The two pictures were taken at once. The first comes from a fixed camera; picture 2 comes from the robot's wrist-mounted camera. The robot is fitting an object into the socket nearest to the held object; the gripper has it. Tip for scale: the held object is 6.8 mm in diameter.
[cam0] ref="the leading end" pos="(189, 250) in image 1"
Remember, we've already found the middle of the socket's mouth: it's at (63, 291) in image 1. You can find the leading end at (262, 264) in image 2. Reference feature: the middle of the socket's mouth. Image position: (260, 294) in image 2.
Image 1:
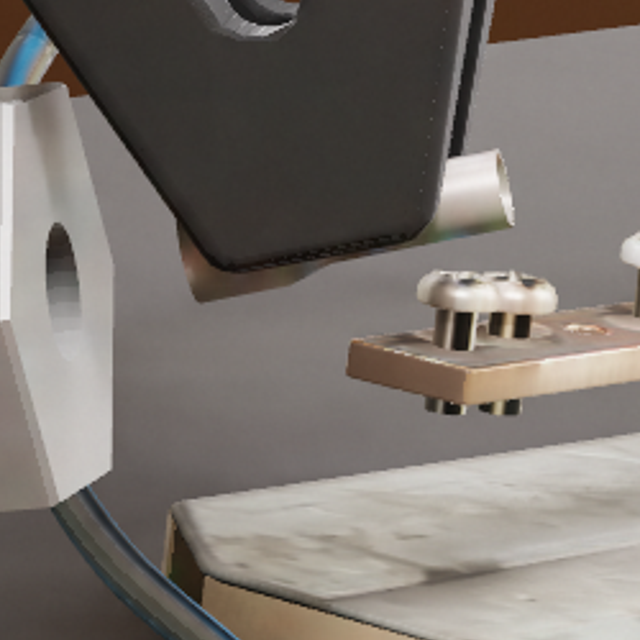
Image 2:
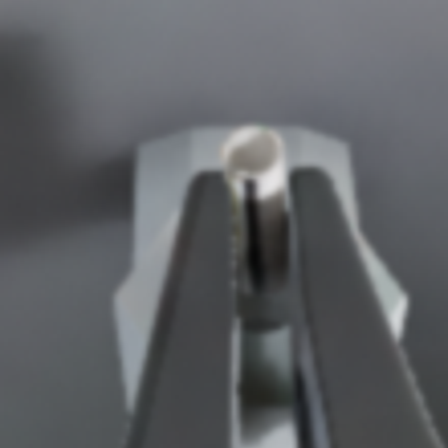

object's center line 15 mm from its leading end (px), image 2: (255, 185)
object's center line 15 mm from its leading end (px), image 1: (417, 205)
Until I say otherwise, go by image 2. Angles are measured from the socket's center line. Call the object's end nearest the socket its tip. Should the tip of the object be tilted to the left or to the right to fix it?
The tip should be tilted to the left.
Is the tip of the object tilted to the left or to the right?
The tip is tilted to the right.
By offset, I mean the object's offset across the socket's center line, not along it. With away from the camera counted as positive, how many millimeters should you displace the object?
1.9 mm
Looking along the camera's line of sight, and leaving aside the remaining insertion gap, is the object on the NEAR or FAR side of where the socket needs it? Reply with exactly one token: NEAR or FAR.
NEAR
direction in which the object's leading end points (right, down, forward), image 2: [-0.05, 0.45, 0.89]
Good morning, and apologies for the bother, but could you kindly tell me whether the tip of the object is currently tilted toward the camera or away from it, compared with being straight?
Away
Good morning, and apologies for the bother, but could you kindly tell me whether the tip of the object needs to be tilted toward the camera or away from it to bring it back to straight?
Toward
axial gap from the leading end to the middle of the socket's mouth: 8.6 mm
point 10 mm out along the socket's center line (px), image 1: (214, 277)
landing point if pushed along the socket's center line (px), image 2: (261, 310)
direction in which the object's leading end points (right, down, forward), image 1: [-0.97, 0.18, 0.15]
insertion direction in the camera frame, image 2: [-0.11, 0.53, 0.84]
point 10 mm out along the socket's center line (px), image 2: (262, 239)
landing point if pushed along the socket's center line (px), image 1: (59, 262)
